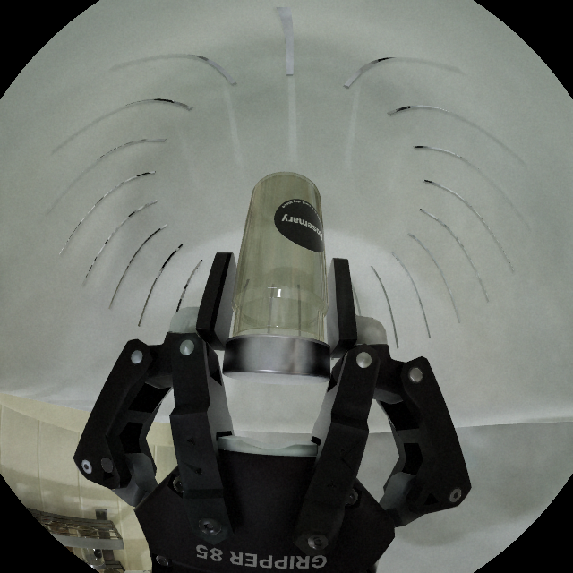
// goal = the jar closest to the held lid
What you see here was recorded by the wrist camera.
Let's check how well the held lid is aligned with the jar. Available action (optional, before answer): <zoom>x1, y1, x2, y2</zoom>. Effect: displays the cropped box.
<zoom>220, 280, 380, 440</zoom>
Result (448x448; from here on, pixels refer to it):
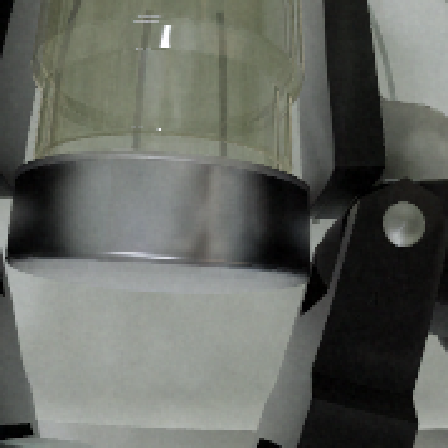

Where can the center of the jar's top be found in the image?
[162, 173]

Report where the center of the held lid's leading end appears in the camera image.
[161, 191]

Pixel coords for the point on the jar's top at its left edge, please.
[33, 164]

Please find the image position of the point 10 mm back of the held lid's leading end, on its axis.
[158, 256]

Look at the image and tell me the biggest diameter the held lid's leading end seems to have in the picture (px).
298

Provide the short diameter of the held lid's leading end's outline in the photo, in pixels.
70

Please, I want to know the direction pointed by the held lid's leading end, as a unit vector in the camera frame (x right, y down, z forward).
[0.04, -0.88, 0.48]

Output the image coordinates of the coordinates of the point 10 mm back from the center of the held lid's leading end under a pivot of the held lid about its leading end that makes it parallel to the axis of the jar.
[158, 256]

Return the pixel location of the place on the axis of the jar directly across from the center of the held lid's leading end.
[161, 188]

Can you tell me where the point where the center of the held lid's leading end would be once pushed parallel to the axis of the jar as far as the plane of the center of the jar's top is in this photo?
[162, 177]

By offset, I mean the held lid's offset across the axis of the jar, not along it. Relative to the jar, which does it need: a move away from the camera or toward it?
toward

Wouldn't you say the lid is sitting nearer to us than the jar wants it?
No

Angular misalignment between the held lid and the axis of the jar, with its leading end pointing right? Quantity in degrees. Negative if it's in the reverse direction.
0.3

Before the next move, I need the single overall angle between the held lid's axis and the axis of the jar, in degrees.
0.6
